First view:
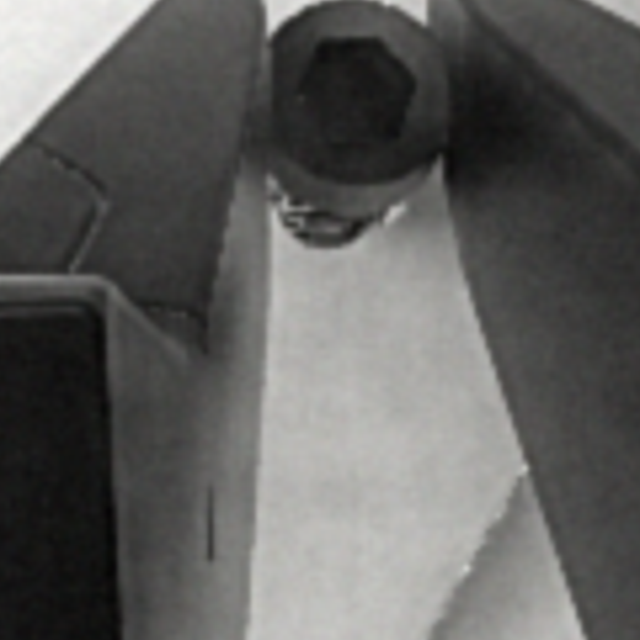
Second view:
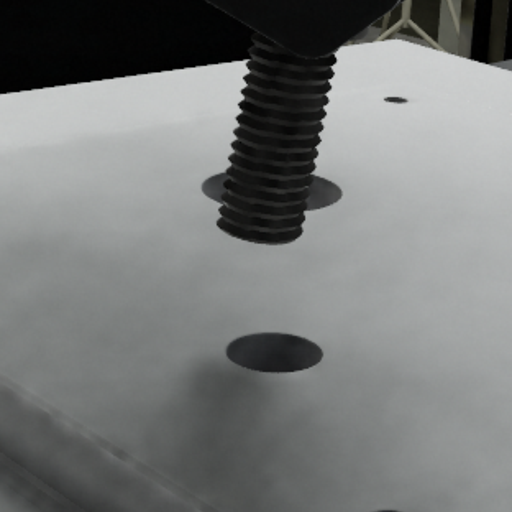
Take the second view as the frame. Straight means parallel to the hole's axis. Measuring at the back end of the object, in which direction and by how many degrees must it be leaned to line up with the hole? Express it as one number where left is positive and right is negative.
+8°
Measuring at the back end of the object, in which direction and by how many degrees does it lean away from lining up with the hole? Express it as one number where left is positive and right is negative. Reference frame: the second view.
-8°
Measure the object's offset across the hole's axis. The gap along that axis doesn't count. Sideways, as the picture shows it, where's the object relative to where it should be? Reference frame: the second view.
Too far left
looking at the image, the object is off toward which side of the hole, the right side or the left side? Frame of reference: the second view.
the left side
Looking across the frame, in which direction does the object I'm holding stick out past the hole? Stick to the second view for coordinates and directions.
To the left.
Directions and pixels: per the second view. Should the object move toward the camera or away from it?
toward
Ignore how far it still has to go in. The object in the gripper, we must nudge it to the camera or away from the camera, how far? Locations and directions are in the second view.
To the camera, 5 mm.
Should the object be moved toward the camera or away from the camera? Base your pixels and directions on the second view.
toward the camera
